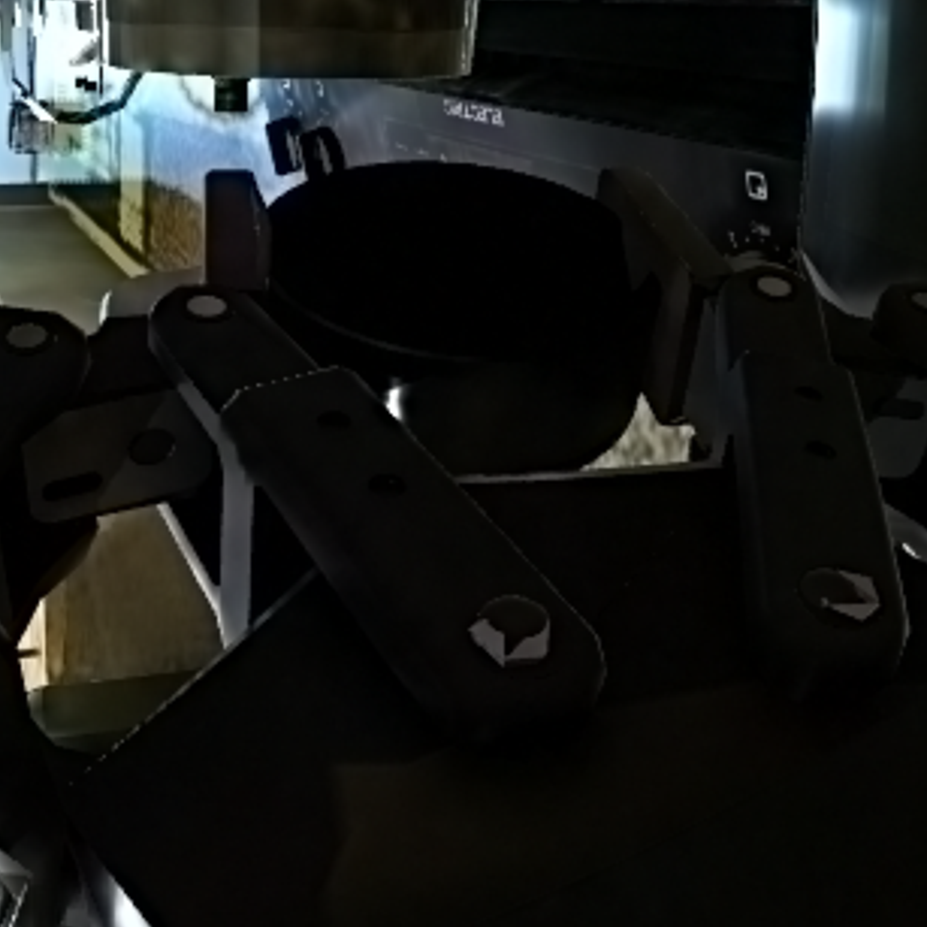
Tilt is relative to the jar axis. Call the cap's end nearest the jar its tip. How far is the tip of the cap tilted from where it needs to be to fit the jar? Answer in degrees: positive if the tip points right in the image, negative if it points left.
+2°

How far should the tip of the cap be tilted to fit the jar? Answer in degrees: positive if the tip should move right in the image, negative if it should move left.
-2°

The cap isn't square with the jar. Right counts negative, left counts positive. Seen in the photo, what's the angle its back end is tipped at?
2°

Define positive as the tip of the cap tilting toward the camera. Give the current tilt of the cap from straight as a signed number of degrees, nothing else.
16

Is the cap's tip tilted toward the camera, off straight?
Yes.

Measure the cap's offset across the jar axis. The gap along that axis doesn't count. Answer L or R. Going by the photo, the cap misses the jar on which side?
R

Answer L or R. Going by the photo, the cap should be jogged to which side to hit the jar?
L
